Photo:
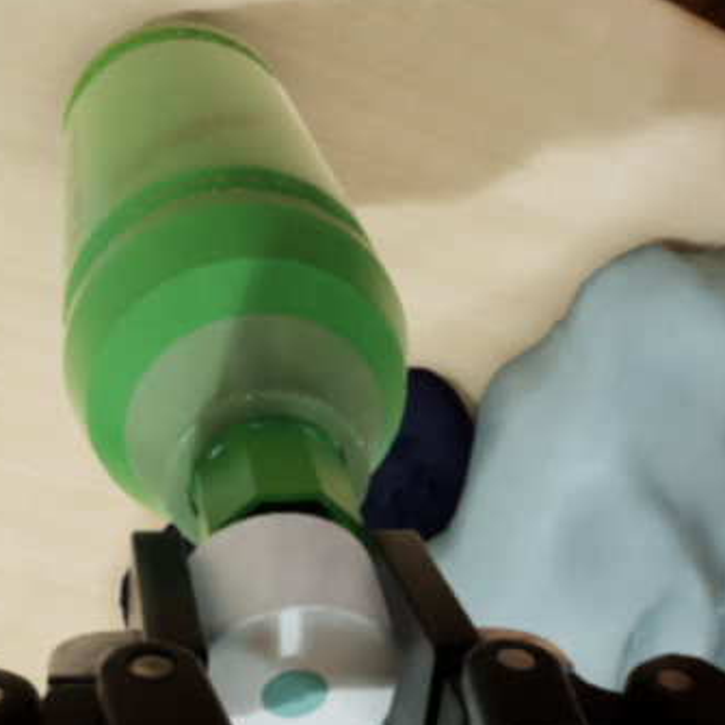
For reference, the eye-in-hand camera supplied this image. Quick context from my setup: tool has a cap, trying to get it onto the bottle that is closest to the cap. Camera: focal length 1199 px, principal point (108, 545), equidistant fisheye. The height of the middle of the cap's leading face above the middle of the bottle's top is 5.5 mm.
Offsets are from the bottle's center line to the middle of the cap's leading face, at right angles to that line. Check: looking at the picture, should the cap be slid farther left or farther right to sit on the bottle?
Farther right
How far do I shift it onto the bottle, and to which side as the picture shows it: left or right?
2.8 mm to the right
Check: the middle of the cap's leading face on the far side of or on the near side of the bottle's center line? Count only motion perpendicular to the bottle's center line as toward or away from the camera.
Far side
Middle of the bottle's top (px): (285, 556)
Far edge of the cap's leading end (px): (289, 663)
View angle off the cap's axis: 42°
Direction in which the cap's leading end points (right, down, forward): [-0.04, -0.62, 0.78]
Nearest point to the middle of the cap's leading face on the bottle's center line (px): (290, 579)
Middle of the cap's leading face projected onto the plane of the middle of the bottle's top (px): (268, 568)
